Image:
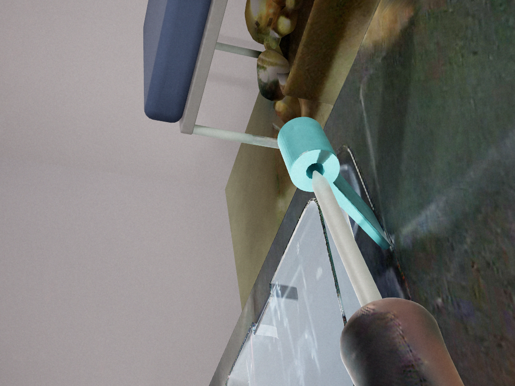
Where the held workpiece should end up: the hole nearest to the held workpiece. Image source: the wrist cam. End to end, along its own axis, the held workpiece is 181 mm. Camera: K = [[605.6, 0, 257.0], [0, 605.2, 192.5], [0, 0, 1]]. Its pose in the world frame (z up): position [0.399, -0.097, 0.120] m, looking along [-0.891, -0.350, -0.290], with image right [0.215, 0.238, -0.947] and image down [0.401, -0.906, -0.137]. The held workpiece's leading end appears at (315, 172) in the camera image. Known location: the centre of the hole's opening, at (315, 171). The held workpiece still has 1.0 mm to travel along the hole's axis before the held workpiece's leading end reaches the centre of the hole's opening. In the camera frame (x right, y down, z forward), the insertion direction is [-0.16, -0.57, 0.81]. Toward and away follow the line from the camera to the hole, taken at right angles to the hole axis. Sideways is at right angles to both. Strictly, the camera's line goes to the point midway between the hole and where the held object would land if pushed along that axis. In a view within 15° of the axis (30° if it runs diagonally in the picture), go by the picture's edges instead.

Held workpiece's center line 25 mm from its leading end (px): (331, 211)
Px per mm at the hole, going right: 2.9
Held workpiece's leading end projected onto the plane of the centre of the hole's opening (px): (314, 170)
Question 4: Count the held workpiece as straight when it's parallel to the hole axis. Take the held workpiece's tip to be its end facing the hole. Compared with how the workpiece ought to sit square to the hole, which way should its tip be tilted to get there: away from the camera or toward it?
Toward it
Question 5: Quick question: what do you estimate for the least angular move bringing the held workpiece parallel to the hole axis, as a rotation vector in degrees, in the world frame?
[1, 4, -4]
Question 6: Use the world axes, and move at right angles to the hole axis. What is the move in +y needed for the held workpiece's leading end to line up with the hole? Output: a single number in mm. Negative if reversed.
0.0
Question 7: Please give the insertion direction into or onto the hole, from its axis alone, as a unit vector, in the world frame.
[-0.98, 0.20, 0.00]
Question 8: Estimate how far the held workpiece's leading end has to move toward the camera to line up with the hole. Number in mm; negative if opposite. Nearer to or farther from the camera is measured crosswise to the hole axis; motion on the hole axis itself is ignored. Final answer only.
-0.3
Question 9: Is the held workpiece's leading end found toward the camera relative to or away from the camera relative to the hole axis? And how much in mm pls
Toward, 0.3 mm
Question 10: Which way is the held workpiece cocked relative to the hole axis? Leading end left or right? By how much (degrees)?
Right, 1°
